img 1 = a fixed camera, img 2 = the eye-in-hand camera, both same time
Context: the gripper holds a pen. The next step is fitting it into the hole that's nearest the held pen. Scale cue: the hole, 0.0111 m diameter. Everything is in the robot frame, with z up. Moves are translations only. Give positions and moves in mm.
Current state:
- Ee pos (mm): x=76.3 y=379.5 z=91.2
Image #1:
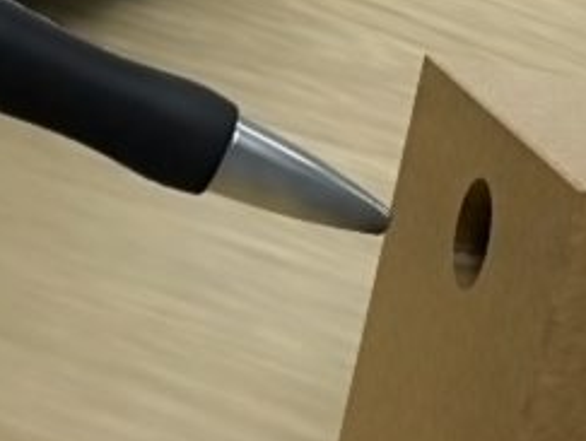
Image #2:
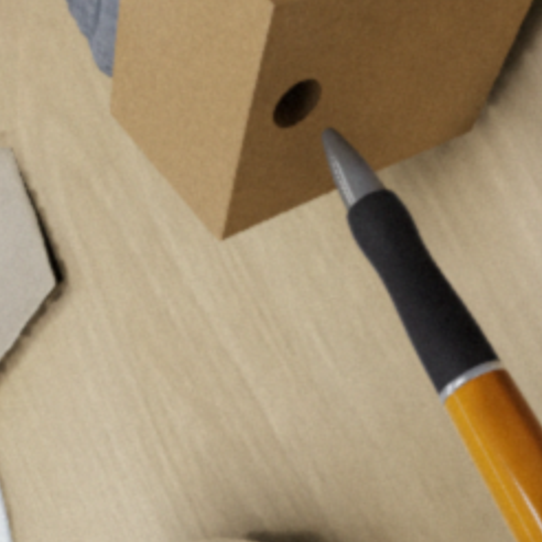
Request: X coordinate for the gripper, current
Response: 76.3 mm
